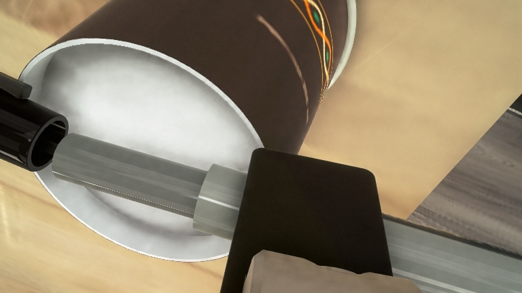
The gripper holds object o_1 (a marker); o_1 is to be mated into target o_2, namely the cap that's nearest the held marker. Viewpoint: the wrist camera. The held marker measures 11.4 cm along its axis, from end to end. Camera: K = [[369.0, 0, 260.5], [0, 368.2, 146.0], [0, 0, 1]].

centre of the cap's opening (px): (49, 143)
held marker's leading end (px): (68, 155)
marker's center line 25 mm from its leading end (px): (195, 193)
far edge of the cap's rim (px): (59, 148)
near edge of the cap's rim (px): (37, 138)
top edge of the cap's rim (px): (62, 121)
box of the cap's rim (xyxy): [31, 120, 65, 166]
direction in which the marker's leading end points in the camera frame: [-0.96, -0.27, 0.06]
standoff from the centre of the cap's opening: 7.1 mm
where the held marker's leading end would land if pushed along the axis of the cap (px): (32, 140)
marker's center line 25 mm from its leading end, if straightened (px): (191, 209)

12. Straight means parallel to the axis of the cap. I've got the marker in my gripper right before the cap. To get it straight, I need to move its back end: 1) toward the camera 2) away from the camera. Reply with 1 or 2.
2

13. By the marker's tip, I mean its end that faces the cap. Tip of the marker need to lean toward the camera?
Yes

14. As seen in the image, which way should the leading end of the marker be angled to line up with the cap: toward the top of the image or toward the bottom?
top

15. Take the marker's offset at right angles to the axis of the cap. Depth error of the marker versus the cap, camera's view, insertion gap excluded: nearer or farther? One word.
nearer
